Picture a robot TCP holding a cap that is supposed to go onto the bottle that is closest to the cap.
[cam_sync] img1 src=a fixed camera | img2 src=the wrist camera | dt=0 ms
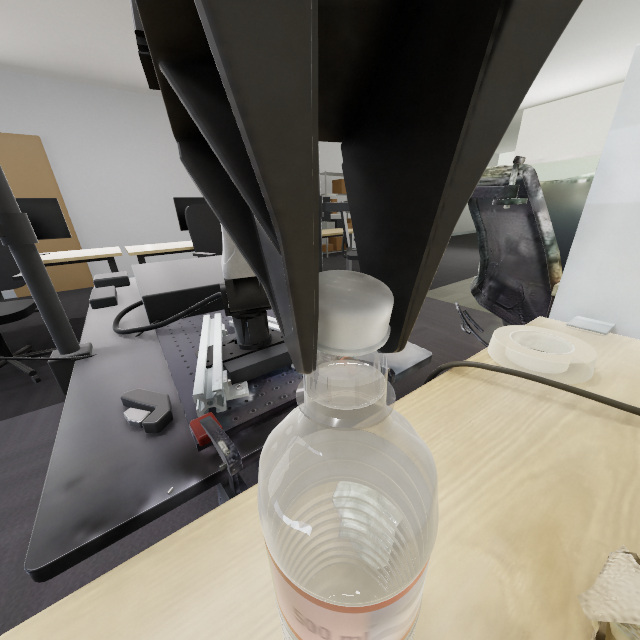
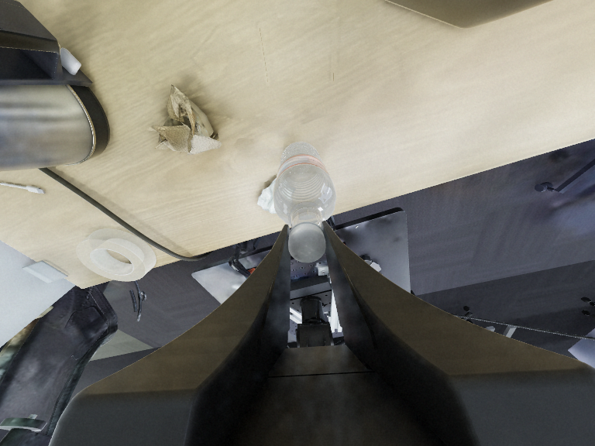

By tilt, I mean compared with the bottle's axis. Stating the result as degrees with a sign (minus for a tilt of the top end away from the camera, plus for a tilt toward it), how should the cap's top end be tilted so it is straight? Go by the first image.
-13°
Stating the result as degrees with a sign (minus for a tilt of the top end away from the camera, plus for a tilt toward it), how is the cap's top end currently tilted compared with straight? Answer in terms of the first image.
+13°
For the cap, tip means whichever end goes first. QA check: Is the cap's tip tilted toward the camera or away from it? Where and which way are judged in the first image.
The tip is tilted 13° away from the camera.
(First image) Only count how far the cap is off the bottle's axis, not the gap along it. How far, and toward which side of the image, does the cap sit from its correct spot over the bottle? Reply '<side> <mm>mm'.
left 0.8mm
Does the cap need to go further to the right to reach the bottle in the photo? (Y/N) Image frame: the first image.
Y
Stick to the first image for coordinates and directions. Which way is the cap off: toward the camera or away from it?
Away from the camera, 6.0 mm.
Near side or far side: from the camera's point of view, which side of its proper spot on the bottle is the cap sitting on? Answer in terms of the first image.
Far side
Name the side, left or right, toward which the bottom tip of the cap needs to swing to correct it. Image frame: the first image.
right
